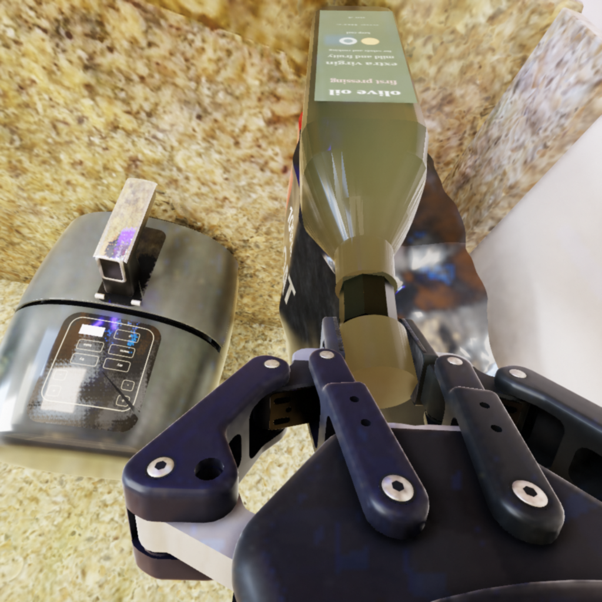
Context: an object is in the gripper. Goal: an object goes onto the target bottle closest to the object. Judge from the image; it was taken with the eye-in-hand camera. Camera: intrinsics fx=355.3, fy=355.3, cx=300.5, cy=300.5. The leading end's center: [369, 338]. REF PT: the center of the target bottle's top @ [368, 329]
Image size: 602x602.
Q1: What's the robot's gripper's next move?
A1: Swing the object's rear end 3° left and 9° away from the camera, pivoting on its leading end. Move the object 3.4 mm away from the camera. Then push it straight on.
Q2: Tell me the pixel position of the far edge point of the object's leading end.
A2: [371, 359]
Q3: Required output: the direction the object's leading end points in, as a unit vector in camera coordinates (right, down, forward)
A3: [0.03, -0.72, 0.70]
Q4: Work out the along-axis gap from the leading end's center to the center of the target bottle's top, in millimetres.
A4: 6.6 mm
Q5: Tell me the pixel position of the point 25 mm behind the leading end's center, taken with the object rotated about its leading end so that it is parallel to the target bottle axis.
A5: [373, 392]
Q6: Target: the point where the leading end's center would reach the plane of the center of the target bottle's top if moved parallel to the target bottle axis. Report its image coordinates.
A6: [368, 325]
